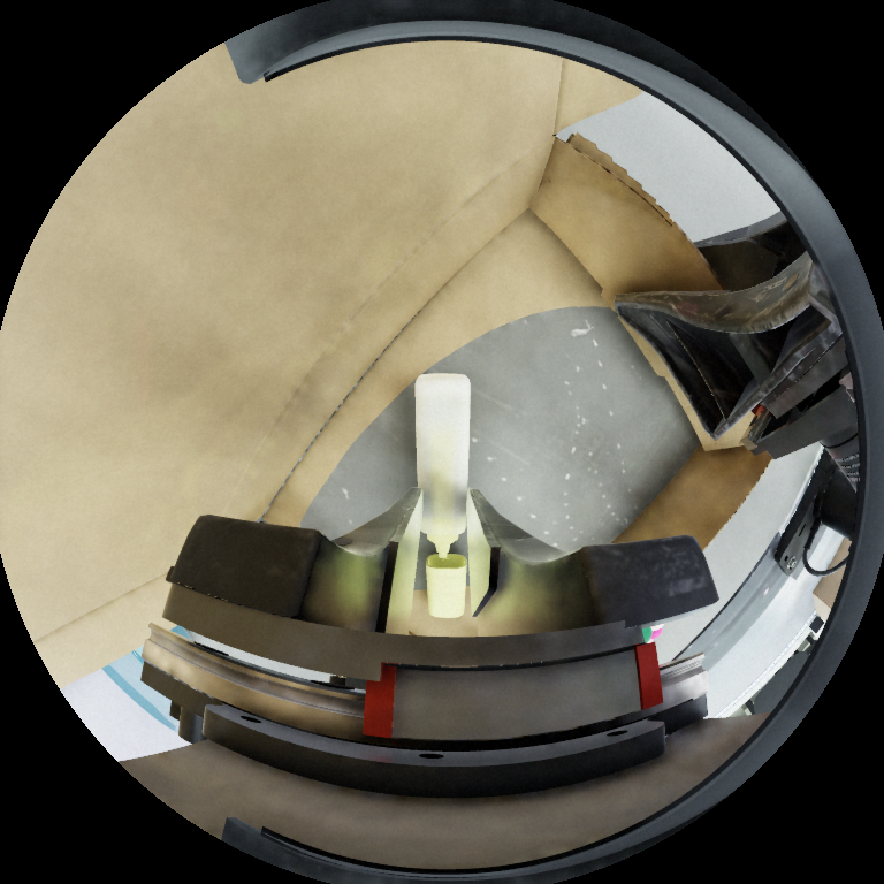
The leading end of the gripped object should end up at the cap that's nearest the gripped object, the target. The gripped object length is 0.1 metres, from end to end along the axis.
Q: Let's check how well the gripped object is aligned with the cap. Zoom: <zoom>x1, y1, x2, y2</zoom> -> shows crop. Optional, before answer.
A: <zoom>370, 490, 490, 610</zoom>
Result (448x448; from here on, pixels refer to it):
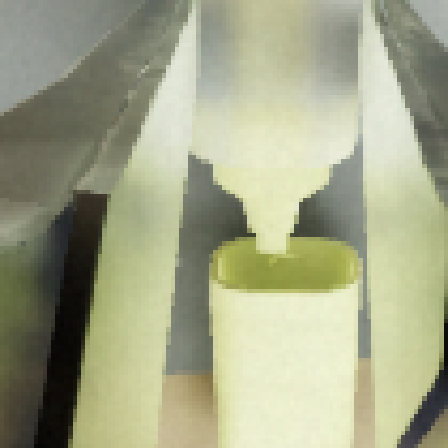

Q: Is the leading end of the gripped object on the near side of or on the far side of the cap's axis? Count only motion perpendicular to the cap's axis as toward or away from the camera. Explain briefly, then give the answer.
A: Leading end at (271, 249), cap at (285, 264)
Gap along the axis ≈ 7.1 mm
Pushed straight in, it lands at (271, 287)
Its miss has a component of 22.1 px to the near side
Scale that way ≈ 3.71 px/mm
Offset = 22.1 / 3.71 = 6.0 mm
Answer: Near side

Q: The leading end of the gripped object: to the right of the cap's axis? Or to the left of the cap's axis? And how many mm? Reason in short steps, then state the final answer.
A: Leading end at (271, 249), cap at (285, 264)
Gap along the axis ≈ 7.1 mm
Pushed straight in, it lands at (271, 287)
Its miss has a component of 13.6 px left
Scale that way ≈ 6.42 px/mm
Offset = 13.6 / 6.42 = 2.1 mm
Answer: 2.1 mm left

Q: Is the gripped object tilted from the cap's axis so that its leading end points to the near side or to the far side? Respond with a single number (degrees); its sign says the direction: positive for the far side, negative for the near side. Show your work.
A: If it were straight, the gripped object would be seen about 55° from end-on
It's seen about 46° from end-on
Its tail end leans 55 - 46 = 9° to the near side, so its leading end points to the far side
Answer: +9
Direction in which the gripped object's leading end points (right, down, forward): [0.00, 0.92, 0.40]
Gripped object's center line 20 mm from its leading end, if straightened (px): (270, 135)
